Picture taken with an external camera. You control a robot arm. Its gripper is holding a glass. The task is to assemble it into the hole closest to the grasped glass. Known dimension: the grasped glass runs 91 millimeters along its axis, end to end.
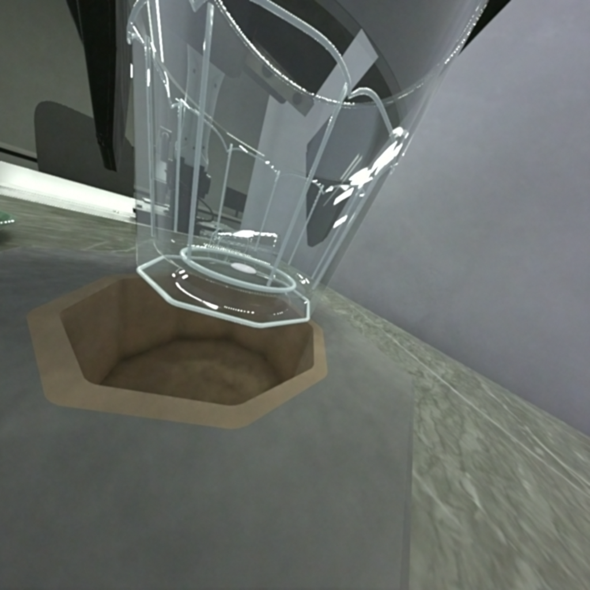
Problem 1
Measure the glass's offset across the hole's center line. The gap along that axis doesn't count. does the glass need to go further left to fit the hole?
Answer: yes

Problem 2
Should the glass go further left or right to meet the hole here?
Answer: left

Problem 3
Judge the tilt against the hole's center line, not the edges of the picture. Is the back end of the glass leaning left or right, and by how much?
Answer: Right, 2°

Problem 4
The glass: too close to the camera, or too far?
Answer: Too far

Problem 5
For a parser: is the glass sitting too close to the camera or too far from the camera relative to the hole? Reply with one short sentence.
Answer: It is too far from the camera.

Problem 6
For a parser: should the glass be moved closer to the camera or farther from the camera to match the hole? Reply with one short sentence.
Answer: It should be moved closer to the camera.
